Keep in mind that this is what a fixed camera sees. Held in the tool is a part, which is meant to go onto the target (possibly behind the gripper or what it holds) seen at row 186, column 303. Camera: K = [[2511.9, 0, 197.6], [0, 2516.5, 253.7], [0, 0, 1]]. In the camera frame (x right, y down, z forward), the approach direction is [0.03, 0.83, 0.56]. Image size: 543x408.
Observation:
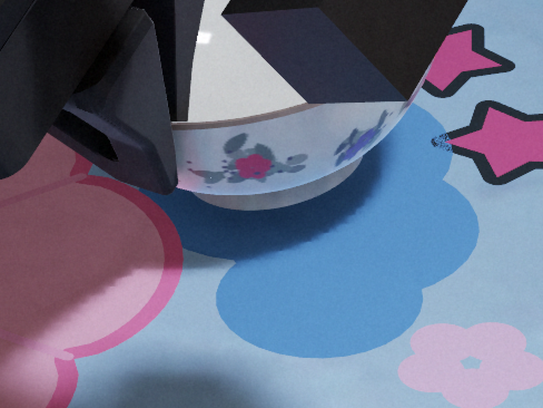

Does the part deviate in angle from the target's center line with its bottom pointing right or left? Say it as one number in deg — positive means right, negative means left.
9
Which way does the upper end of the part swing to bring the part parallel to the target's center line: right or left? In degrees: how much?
Right, 9 deg
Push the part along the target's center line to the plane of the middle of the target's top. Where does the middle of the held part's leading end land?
(274, 182)
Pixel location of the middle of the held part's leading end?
(274, 159)
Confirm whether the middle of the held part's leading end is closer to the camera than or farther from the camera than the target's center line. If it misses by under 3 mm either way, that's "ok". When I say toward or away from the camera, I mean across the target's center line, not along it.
ok
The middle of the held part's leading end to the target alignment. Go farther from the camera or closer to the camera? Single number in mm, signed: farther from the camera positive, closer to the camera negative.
-1.7
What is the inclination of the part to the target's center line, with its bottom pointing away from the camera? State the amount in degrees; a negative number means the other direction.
-1
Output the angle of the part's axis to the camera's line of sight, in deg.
59 deg
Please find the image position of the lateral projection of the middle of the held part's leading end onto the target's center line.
(303, 162)
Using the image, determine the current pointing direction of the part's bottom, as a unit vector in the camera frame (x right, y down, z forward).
[0.19, 0.82, 0.54]
